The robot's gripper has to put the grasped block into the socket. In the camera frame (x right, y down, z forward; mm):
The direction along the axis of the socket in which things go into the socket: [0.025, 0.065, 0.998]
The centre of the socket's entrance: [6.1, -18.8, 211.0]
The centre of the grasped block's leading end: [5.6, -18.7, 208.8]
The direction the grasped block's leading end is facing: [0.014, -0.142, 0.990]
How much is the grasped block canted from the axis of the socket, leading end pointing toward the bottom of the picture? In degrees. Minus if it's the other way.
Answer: -12
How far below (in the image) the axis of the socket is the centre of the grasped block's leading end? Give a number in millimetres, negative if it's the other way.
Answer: 0.3
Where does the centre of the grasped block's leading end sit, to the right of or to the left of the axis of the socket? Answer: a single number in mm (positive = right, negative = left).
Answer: -0.4
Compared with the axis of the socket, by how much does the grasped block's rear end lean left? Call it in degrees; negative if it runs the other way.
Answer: -1
